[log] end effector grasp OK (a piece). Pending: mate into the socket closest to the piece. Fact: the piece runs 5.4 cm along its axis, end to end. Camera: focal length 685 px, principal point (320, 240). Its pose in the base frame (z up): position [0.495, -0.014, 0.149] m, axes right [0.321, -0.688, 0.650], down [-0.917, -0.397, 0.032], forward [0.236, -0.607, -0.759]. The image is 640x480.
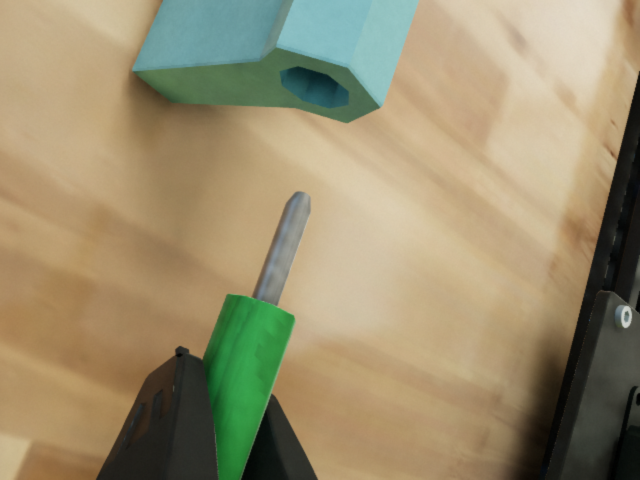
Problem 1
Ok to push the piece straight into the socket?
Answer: No. Move the piece 5.0 mm to the left and 5.2 mm toward the viewer. Then push it straight in.

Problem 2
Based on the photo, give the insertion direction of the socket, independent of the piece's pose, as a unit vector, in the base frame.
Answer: [1.00, 0.00, 0.00]

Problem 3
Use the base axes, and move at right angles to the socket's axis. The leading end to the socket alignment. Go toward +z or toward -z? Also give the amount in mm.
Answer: +z, 1.4 mm

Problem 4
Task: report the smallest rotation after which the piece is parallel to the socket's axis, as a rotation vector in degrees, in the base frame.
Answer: [0, -2, 1]

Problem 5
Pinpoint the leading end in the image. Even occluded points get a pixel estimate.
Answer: (303, 194)

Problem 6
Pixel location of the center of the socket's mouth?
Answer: (314, 88)

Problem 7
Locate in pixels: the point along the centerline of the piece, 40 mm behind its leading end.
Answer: (230, 394)

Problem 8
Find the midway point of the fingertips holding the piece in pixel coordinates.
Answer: (211, 380)

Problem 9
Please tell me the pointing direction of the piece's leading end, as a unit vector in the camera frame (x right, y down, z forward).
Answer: [0.32, -0.91, 0.27]

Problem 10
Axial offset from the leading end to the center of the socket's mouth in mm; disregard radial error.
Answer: 19.1 mm

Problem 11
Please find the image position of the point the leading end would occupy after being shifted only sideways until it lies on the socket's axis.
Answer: (281, 177)

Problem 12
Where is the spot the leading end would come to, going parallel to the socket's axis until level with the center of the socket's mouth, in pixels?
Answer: (334, 108)
